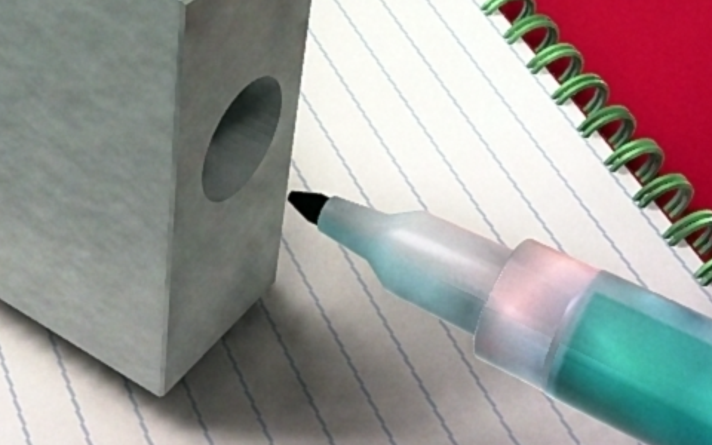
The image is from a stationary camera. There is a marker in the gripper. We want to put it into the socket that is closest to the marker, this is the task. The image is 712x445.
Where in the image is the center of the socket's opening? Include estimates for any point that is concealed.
(243, 139)
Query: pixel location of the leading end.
(290, 195)
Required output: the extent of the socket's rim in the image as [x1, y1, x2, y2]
[202, 76, 281, 202]
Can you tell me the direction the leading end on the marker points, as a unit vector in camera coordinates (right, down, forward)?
[-0.83, -0.36, 0.42]
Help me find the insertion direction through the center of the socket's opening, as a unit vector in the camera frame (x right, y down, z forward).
[-0.84, -0.40, 0.38]
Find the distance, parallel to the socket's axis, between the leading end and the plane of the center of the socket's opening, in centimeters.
0.69 cm
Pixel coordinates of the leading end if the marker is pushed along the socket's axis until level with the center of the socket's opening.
(249, 174)
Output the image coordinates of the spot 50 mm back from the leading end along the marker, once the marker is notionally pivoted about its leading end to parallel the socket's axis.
(635, 372)
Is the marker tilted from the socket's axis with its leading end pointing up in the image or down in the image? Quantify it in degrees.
Down, 1°
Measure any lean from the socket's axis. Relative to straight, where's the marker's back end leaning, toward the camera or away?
It's leaning toward the camera.
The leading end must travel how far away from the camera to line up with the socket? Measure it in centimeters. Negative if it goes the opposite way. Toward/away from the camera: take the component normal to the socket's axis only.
-0.71
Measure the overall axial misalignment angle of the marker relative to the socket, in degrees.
3°
